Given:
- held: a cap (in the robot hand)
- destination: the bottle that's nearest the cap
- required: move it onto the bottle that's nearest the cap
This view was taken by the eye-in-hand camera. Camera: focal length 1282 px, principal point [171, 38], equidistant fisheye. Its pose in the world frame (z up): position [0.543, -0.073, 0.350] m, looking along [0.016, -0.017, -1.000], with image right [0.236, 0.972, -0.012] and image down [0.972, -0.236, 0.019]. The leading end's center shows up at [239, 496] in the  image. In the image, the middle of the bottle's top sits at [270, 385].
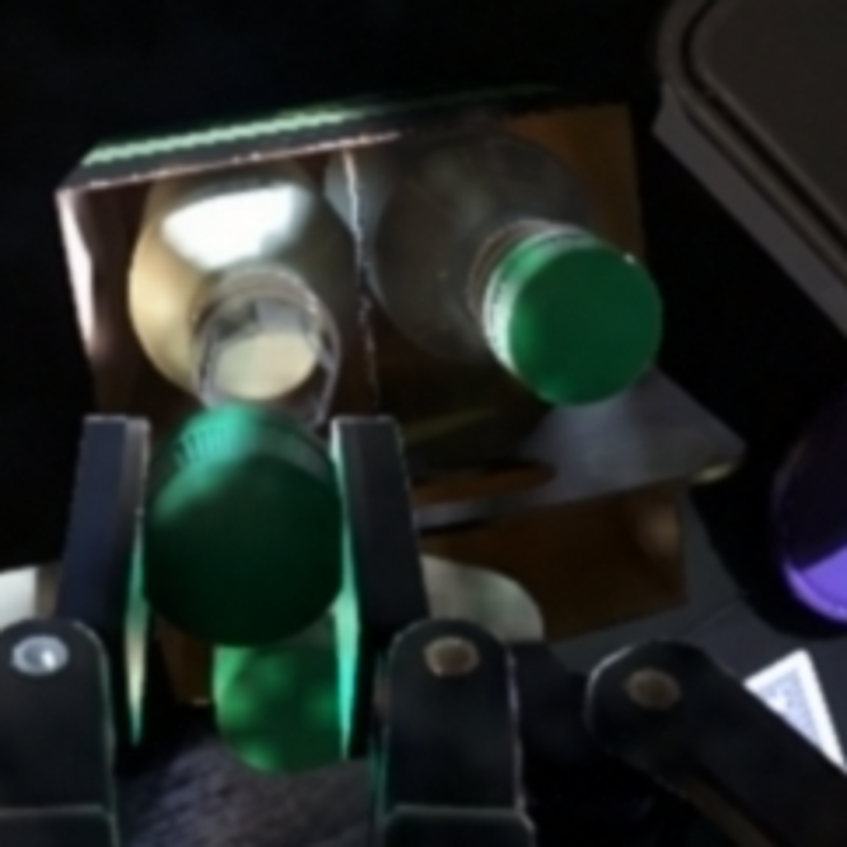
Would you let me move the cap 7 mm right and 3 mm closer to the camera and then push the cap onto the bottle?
Not yet. Swing the cap's rear end 2.2° closer to the camera, pivoting on its leading end. Then make that move, and push it straight on.
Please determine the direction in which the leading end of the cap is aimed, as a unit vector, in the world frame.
[-0.04, 0.04, -1.00]
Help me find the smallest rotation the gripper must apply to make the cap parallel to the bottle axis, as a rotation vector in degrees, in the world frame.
[-2, -2, 0]
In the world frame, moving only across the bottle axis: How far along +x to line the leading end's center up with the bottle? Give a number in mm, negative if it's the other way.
-2
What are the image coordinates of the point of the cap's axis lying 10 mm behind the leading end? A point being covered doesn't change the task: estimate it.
[240, 530]
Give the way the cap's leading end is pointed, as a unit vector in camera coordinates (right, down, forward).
[0.04, -0.06, 1.00]
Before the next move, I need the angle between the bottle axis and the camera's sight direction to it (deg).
17.0
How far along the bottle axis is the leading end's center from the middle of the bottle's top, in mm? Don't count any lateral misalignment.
36 mm
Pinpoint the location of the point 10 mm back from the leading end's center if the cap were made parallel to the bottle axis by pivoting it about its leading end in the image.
[243, 526]
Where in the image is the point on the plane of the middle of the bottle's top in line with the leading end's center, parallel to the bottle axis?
[230, 409]
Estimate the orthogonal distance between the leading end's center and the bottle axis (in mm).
7
